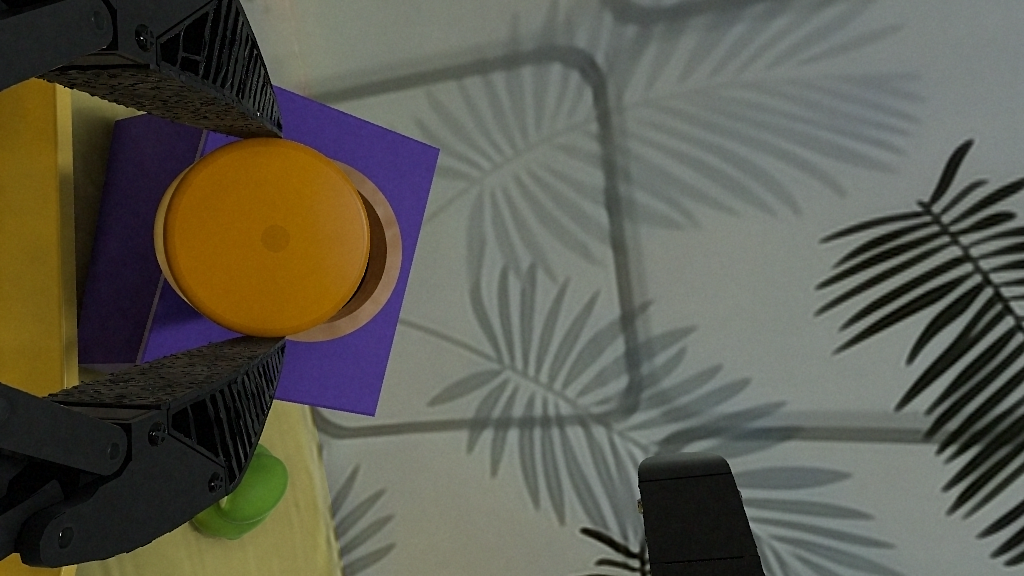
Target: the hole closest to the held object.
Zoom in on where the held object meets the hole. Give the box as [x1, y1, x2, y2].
[0, 0, 530, 530]
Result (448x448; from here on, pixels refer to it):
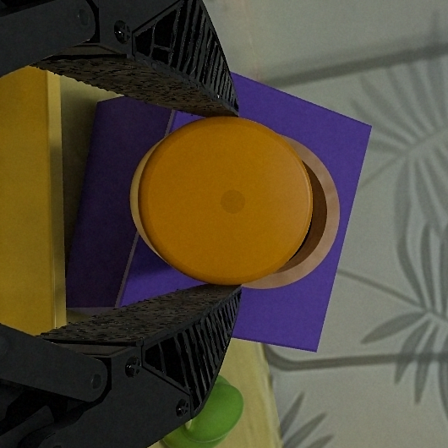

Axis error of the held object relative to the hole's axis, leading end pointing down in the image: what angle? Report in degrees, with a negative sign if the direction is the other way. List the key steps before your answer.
Leading end at [210, 200]
30 mm back along its center line: [228, 201]
If it were straight, that would be at [224, 194]
The difference has a component of 6.9 px down in the image
At about 3.04 px/mm, that's 6.9 / 3.04 = 2.3 mm
Its back end leans asin(2.3 / 30) = 4° that way, so its leading end points up in the image
Final answer: -4

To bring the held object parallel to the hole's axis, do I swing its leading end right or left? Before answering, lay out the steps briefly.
Leading end at [210, 200]
30 mm back along its center line: [228, 201]
If it were straight, that would be at [224, 194]
The difference has a component of 3.9 px right
At about 3.18 px/mm, that's 3.9 / 3.18 = 1.2 mm
Its back end leans asin(1.2 / 30) = 2° that way, so its leading end points left
Final answer: Right

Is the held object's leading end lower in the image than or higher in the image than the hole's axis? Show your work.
Leading end at [210, 200], hole at [264, 210]
Gap along the axis ≈ 27.4 mm
Pushed straight in, it lands at [200, 205]
Its miss has a component of 3.1 px up in the image
Scale that way ≈ 2.35 px/mm
Offset = 3.1 / 2.35 = 1.3 mm
Final answer: Higher

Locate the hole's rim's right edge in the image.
[327, 211]

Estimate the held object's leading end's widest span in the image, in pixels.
153

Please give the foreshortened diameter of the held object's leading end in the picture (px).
144

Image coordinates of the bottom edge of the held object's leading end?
[209, 272]

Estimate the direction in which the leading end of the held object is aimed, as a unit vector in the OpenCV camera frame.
[-0.52, -0.07, 0.85]

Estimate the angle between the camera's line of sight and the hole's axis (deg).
13

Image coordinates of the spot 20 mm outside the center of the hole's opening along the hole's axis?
[276, 207]
